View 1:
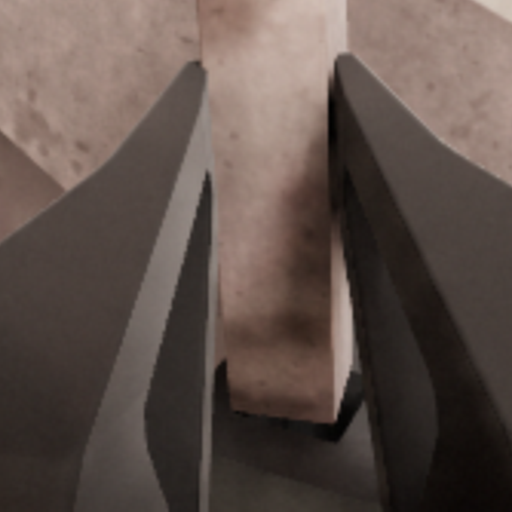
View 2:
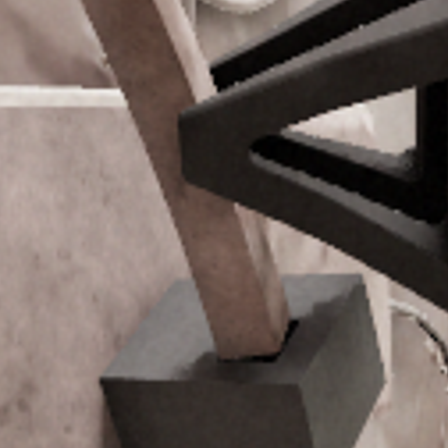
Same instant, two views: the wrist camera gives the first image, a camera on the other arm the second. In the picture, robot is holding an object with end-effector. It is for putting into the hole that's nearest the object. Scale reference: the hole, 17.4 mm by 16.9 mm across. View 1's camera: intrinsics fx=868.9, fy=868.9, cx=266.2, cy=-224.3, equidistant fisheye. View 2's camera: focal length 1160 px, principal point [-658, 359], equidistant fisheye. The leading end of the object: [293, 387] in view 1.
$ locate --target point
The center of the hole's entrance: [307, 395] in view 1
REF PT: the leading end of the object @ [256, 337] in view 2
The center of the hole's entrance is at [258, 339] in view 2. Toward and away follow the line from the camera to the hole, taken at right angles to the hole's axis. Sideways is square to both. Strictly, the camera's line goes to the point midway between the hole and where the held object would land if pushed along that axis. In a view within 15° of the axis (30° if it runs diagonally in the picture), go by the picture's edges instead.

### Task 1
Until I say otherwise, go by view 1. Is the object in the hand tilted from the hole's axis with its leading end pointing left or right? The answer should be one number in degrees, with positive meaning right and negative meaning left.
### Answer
1
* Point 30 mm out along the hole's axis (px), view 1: [306, 251]
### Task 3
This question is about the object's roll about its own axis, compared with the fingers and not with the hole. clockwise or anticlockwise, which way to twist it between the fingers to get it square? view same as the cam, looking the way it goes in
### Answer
anticlockwise
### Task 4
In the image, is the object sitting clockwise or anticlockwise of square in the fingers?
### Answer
clockwise
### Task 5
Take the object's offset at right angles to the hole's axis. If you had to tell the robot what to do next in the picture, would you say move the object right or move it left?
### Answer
I'd say move it right.
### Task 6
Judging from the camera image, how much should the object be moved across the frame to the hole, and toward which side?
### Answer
2.1 mm toward the right
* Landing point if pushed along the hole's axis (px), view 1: [293, 395]
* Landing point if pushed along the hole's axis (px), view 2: [258, 344]
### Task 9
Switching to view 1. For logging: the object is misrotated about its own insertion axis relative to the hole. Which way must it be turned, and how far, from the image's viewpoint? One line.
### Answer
clockwise 12 degrees
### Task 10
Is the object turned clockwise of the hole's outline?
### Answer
No.
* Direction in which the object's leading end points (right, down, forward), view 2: [0.55, 0.81, 0.19]
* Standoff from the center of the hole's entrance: 1.9 mm
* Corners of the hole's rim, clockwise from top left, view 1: [280, 352], [378, 377], [337, 444], [232, 412]
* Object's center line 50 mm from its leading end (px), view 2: [189, 139]
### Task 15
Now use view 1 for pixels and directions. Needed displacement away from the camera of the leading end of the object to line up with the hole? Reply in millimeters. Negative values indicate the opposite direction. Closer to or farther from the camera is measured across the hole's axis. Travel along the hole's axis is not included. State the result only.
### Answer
-0.2
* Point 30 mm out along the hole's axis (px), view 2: [223, 223]
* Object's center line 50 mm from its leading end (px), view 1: [280, 118]
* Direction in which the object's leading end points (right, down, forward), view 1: [0.05, 1.00, 0.06]
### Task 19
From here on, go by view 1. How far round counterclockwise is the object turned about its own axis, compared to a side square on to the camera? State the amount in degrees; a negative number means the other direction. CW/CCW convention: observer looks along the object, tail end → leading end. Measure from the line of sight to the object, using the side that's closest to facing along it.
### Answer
-15
